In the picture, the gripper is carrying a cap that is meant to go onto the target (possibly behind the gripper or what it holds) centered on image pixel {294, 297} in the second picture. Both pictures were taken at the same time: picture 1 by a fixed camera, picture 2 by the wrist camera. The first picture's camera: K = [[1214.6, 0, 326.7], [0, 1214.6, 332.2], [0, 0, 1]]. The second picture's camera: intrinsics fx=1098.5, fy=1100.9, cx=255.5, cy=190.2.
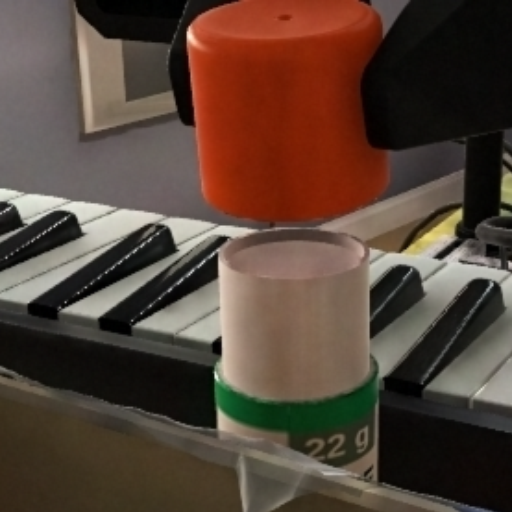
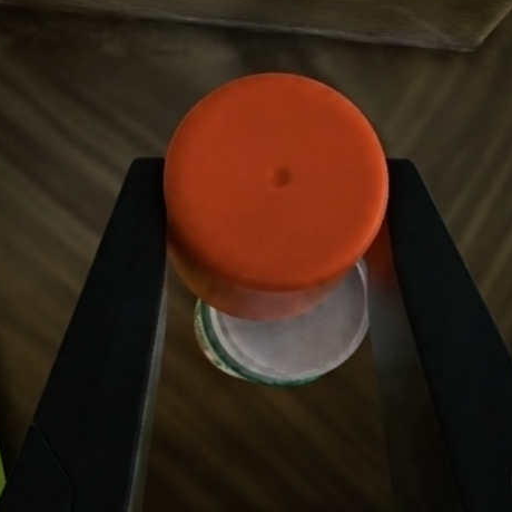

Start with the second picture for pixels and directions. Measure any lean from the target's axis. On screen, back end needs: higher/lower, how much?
Lower, 6.2°
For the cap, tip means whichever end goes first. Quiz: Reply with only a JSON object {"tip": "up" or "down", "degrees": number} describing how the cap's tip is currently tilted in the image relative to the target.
{"tip": "down", "degrees": 6.2}
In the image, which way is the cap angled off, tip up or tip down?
Tip down
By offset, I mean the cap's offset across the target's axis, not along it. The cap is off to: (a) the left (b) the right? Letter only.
a
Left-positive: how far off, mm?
5.6 mm
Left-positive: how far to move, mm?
-5.6 mm
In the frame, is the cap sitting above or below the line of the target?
Above
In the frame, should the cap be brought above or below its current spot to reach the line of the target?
Below
